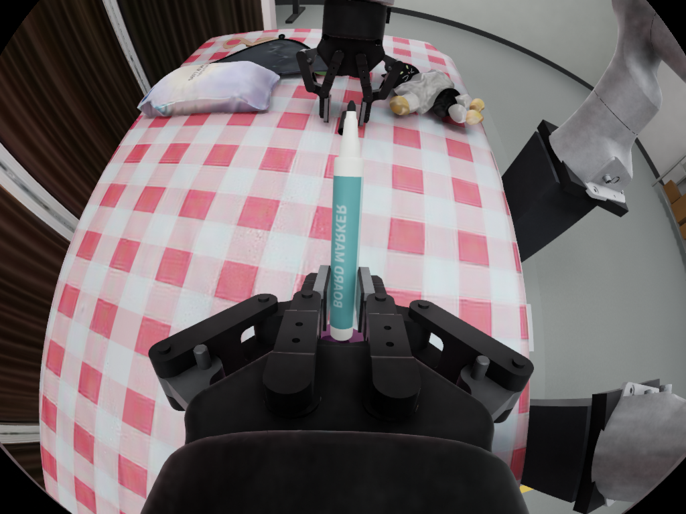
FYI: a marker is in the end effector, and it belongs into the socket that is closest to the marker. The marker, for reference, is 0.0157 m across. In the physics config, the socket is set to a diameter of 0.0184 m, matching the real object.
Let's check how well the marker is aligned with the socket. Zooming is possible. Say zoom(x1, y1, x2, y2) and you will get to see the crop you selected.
zoom(280, 260, 400, 380)
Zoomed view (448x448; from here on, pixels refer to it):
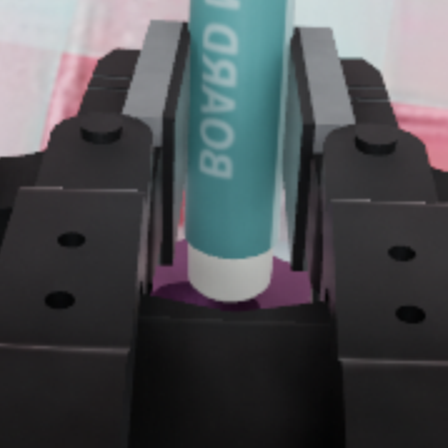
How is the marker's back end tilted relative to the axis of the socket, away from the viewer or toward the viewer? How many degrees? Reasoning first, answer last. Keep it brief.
If it were straight, the marker would be seen about 68° from end-on
It's seen about 54° from end-on
Its back end leans 68 - 54 = 14° toward the viewer, so its leading end points away from the viewer
=> Toward, 14°
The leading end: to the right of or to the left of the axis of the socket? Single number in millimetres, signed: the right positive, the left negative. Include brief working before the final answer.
Leading end at [229, 280], socket at [206, 302]
Gap along the axis ≈ 3.4 mm
Pushed straight in, it lands at [226, 298]
Its miss has a component of 20.0 px to the right
Scale that way ≈ 5.92 px/mm
Offset = 20.0 / 5.92 = 3.4 mm
=> +3.4
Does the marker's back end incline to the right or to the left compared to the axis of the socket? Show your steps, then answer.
Leading end at [229, 280]
30 mm back along its center line: [236, 125]
If it were straight, that would be at [251, 111]
The difference has a component of 13.2 px to the left
At about 6.28 px/mm, that's 13.2 / 6.28 = 2.1 mm
Its back end leans asin(2.1 / 30) = 4° that way, so its leading end points to the right
=> Left
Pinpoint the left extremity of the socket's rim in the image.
[151, 295]
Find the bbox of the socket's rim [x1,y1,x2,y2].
[151, 281, 260, 325]
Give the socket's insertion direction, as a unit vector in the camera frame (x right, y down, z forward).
[-0.12, 0.99, 0.09]
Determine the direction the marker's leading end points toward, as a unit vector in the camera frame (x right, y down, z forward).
[-0.04, 0.94, 0.33]
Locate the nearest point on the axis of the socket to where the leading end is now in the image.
[208, 284]
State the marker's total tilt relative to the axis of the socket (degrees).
15°
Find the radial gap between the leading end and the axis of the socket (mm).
4.4 mm
